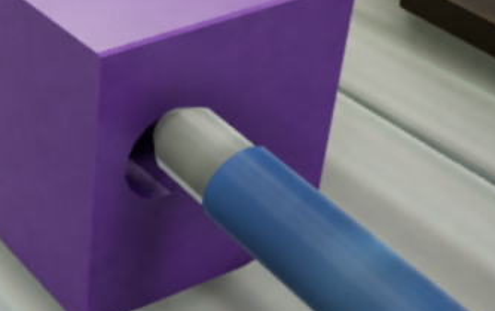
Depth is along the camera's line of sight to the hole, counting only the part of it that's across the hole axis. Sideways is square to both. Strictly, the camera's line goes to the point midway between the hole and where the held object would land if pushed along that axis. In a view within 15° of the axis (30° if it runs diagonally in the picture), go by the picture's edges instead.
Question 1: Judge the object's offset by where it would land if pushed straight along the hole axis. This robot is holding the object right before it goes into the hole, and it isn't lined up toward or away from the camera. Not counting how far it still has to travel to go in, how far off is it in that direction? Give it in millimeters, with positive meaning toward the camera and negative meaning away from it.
+5.6 mm
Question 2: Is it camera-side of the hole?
Yes.
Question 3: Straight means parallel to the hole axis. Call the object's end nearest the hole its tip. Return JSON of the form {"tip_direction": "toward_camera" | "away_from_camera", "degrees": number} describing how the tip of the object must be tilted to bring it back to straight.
{"tip_direction": "away_from_camera", "degrees": 5}
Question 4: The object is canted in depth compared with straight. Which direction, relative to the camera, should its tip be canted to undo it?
Away from the camera
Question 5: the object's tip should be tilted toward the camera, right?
no
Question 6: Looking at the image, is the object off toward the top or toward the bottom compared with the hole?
It's off toward the top of the image.
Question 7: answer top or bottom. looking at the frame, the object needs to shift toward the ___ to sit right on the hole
bottom
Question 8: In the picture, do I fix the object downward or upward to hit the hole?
Fix it downward in the picture.
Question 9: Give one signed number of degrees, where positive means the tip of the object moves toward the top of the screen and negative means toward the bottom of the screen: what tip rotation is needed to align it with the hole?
-2
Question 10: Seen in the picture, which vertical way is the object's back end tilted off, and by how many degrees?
Down, 2°
